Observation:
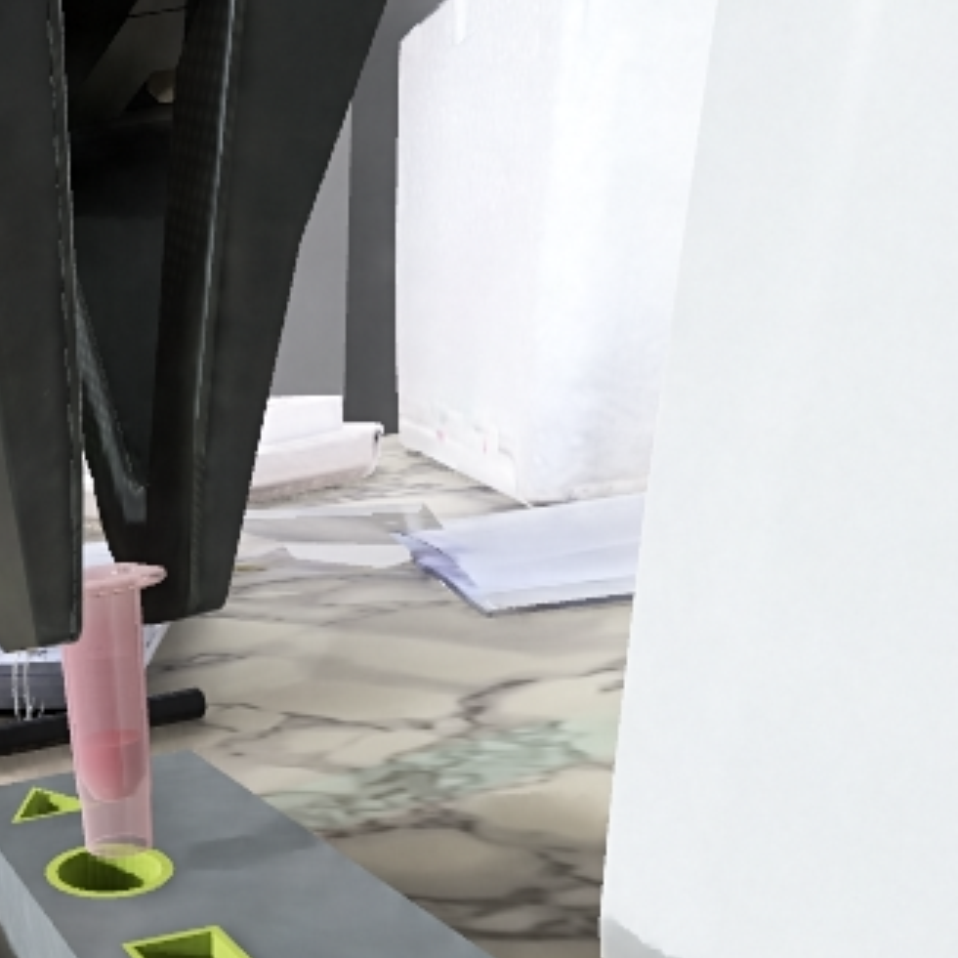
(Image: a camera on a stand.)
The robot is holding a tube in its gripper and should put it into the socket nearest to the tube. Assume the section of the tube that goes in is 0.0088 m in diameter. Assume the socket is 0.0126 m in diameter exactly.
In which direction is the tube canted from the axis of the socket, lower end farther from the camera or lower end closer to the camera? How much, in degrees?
4° closer
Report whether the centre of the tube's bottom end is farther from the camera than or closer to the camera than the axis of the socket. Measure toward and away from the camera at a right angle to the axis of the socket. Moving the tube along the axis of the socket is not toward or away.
Closer
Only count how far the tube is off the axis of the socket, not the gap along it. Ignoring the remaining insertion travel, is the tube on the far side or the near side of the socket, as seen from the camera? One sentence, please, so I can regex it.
It is on the near side.
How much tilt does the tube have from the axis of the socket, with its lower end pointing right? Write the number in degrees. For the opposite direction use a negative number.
2
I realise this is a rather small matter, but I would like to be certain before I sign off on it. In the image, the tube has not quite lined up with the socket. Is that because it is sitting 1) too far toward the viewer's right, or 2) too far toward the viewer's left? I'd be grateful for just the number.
1
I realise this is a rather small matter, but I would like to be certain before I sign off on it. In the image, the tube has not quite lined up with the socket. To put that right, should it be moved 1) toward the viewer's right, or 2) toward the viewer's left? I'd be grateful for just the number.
2
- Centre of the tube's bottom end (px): (119, 845)
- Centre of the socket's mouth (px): (108, 869)
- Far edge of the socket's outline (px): (107, 848)
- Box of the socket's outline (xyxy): [56, 848, 161, 892]
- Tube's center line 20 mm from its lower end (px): (105, 684)
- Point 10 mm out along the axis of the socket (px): (104, 795)
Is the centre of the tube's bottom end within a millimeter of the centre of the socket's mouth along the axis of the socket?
No
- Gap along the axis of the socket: 4.6 mm
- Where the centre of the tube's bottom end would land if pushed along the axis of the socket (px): (121, 879)
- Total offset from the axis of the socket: 3.3 mm
